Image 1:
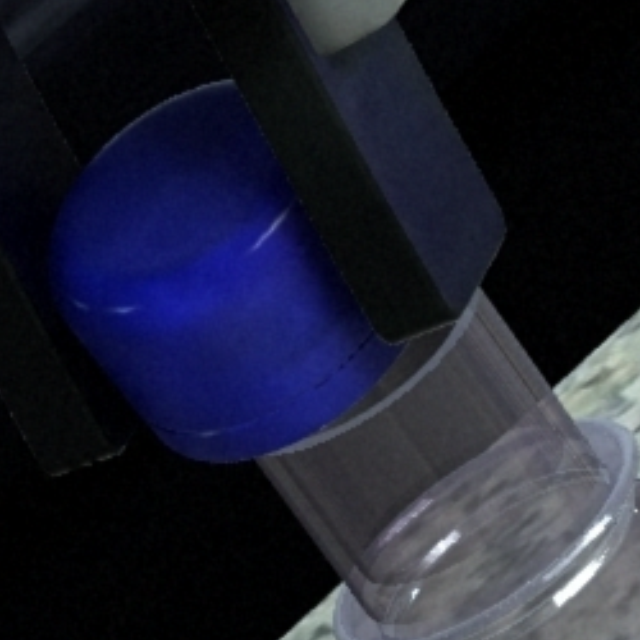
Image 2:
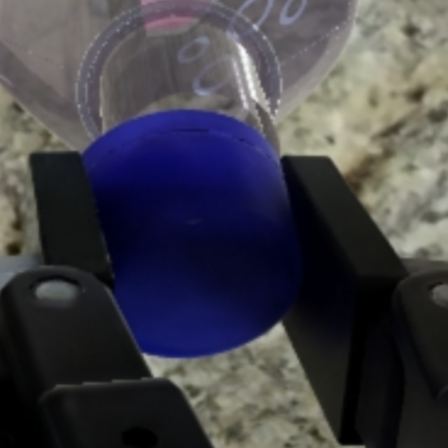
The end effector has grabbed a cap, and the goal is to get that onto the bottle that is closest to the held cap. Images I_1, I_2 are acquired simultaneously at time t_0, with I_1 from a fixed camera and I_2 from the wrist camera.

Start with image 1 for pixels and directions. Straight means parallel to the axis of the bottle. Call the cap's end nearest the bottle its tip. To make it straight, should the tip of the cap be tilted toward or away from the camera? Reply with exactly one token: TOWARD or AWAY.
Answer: TOWARD
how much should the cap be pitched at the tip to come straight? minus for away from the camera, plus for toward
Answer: +15°
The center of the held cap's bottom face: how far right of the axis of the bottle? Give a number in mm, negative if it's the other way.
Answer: -3.3
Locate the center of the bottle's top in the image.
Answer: (359, 361)
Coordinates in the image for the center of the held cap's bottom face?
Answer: (290, 331)
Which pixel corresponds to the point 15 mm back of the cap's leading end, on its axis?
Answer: (200, 224)
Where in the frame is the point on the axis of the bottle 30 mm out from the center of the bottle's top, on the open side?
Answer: (172, 101)
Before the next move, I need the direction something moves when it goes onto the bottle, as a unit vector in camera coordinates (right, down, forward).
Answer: [0.52, 0.76, 0.38]
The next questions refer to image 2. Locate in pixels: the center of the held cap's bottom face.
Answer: (173, 186)
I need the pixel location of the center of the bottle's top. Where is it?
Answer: (192, 158)
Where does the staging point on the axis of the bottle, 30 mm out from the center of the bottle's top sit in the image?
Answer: (218, 283)
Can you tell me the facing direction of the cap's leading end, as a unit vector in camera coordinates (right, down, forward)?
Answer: [-0.03, -0.63, 0.77]
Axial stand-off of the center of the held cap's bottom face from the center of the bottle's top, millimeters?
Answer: 6.0 mm
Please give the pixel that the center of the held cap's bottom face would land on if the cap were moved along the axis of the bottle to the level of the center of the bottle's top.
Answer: (170, 164)
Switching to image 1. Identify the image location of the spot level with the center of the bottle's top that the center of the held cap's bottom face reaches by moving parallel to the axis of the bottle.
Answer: (327, 382)
